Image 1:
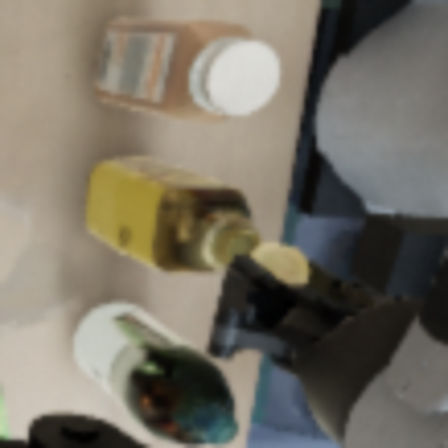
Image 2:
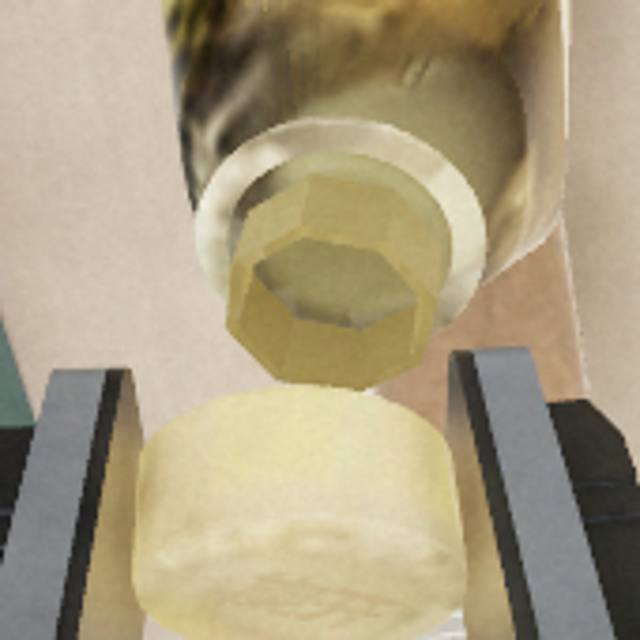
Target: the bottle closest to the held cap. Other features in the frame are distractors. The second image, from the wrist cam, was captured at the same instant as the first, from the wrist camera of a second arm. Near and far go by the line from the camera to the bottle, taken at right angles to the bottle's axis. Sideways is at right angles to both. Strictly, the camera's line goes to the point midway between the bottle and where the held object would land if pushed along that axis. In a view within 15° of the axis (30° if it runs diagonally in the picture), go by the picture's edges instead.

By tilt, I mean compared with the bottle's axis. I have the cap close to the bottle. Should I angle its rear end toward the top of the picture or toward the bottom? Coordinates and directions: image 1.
Bottom
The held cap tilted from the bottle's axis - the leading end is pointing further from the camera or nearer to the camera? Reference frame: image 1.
further
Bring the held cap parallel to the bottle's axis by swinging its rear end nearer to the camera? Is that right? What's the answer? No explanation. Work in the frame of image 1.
no
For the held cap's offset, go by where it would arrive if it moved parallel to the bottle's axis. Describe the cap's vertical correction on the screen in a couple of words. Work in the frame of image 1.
Move it up
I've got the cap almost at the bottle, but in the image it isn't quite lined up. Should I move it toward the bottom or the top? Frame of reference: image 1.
top
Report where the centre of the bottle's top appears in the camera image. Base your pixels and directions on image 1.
(244, 250)
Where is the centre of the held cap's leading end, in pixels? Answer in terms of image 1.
(270, 268)
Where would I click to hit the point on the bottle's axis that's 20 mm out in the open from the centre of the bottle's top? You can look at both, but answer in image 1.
(264, 259)
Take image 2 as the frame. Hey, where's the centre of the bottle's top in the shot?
(328, 316)
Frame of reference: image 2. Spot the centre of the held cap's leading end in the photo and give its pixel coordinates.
(294, 468)
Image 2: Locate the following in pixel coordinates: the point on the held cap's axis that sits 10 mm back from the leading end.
(295, 562)
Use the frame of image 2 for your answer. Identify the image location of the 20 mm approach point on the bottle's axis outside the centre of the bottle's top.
(304, 441)
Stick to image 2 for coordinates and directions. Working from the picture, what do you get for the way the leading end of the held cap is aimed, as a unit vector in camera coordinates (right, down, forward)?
[-0.01, -0.71, 0.70]
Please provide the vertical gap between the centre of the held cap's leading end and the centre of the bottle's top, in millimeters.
27 mm
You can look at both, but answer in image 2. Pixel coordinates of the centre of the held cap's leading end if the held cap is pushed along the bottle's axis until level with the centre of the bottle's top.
(329, 293)
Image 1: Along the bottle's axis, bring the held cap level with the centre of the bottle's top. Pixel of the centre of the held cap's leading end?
(243, 255)
